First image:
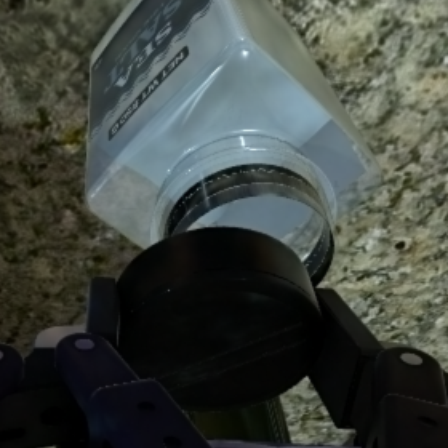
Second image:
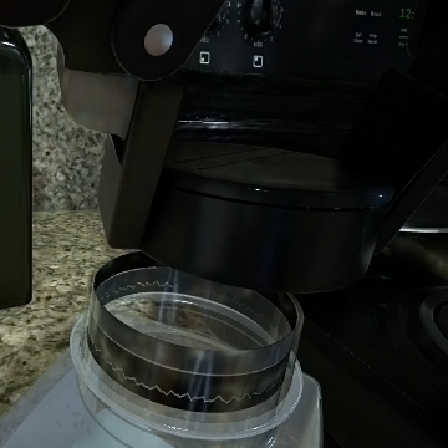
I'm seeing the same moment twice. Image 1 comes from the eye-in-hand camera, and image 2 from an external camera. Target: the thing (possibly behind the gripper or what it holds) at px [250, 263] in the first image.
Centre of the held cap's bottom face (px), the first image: (208, 302)
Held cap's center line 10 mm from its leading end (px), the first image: (212, 328)
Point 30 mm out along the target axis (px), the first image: (271, 340)
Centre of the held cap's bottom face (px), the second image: (235, 239)
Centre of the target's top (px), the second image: (191, 289)
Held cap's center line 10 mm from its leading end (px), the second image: (244, 200)
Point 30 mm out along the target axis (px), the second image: (213, 162)
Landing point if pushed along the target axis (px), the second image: (228, 276)
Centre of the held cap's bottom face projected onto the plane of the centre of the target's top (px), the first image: (204, 278)
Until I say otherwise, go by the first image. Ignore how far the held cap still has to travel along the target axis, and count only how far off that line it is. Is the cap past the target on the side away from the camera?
Yes
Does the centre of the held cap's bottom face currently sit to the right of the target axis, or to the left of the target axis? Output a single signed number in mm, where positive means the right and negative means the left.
-13.7
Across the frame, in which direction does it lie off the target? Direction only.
left
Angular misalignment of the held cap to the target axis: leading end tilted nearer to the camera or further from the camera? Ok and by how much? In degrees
1.0° nearer
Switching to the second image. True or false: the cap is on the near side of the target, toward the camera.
False
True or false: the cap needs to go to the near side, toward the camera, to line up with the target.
True
